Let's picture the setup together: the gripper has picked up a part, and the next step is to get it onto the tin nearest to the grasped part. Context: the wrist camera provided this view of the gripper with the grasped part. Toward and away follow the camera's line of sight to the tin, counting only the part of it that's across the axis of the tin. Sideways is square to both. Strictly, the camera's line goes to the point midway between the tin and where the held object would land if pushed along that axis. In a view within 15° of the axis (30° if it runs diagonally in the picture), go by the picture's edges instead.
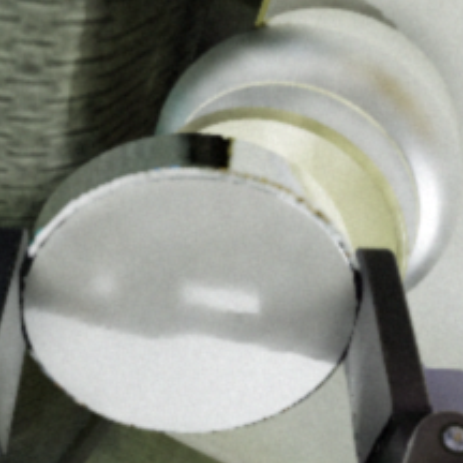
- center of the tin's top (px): (266, 241)
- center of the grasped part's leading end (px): (189, 279)
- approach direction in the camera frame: [0.41, -0.40, 0.82]
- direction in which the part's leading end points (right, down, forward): [0.01, -0.44, 0.90]
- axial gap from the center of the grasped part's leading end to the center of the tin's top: 19.4 mm
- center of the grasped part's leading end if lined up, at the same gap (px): (235, 293)
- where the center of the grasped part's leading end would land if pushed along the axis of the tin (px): (224, 230)
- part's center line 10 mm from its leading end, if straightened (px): (167, 309)
